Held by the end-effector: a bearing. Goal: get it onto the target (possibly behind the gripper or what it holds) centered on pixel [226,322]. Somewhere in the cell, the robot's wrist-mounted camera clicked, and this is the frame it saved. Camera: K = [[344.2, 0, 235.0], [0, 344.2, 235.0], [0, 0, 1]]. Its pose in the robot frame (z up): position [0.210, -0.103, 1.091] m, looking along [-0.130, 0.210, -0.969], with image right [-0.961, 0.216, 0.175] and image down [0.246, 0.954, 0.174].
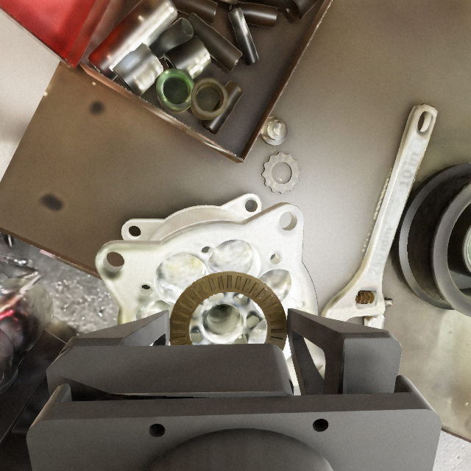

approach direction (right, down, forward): [-0.18, -0.17, 0.97]
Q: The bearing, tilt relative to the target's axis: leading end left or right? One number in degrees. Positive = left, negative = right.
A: -6
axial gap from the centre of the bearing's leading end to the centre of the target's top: 9.6 mm
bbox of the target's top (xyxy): [88, 198, 338, 441]
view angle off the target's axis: 26°
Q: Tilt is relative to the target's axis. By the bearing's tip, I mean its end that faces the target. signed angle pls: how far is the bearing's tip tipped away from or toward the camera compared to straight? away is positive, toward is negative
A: +8°
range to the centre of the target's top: 20.8 cm
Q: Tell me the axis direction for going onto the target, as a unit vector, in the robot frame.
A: [0.00, 0.00, -1.00]
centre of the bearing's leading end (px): (228, 329)
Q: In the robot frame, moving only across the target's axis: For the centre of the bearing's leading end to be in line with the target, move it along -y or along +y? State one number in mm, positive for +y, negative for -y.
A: 0.5
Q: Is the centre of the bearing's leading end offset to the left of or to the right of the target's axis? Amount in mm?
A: 0.2 mm left
